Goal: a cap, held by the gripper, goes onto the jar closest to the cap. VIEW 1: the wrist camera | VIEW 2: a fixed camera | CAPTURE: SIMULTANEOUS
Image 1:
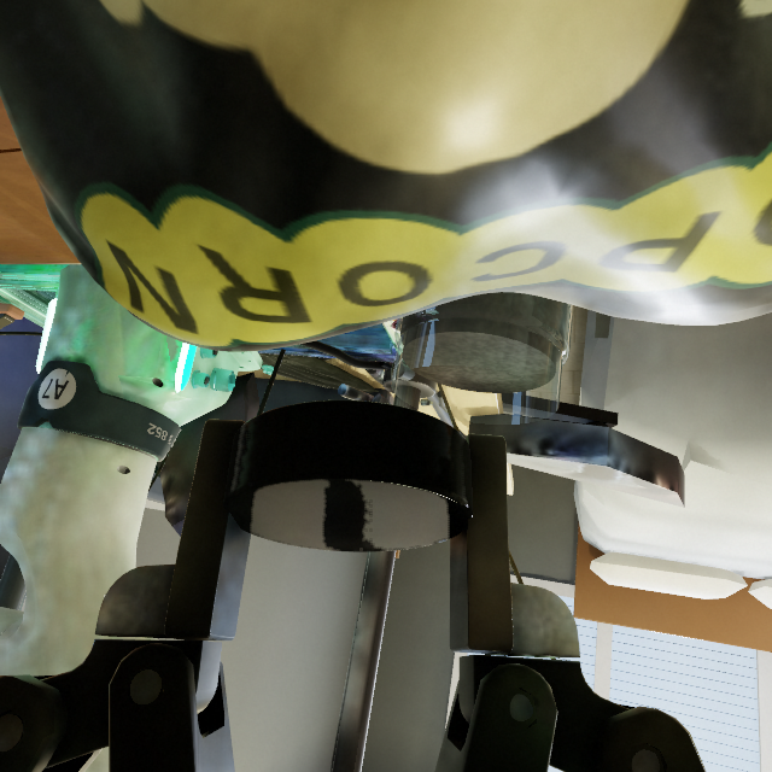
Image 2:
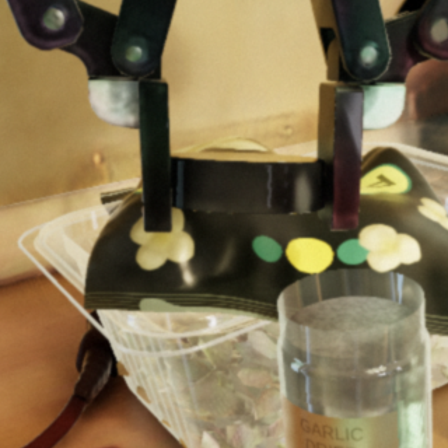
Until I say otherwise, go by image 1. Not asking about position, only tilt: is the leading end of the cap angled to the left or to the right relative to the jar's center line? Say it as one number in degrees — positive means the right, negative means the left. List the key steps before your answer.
Leading end at [352, 455]
10 mm back along its center line: [349, 505]
If it were straight, that would be at [342, 507]
The difference has a component of 8.4 px to the right
At about 5.43 px/mm, that's 8.4 / 5.43 = 1.5 mm
Its rear end leans asin(1.5 / 10) = 9° that way, so its leading end points to the left
So: -9
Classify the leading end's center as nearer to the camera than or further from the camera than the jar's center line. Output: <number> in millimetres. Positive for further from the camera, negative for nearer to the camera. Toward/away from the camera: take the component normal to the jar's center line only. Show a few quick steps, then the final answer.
Image 1: leading end at [352, 455], jar at [477, 365]
Image 2: leading end at [244, 204], jar at [352, 324]
Let g be the gap along the axis, d the offset away from image 1's camera, and s the offset to the right in image 1
s ≈ -23.0 mm
In image 1 it looks 19.8 mm out along the axis: 0.92 g + 0.38 d + 0.03 s = 19.8
In image 2 it looks 34.7 mm out along the axis: 0.89 g - 0.44 d + 0.11 s = 34.7
Solving: g = 31.2 mm, d = -21.6 mm
So: -21.6
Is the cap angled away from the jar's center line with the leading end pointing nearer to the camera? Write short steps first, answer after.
If it were straight, the cap would be seen about 78° from end-on
It's seen about 67° from end-on
Its rear end leans 78 - 67 = 11° nearer to the camera, so its leading end points further from the camera
So: No
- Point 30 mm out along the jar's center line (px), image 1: [460, 488]
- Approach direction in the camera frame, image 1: [0.17, -0.93, 0.33]
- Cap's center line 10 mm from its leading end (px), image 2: [244, 167]
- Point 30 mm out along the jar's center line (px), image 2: [346, 220]
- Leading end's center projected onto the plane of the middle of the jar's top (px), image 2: [255, 306]
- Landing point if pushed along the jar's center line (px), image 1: [381, 310]
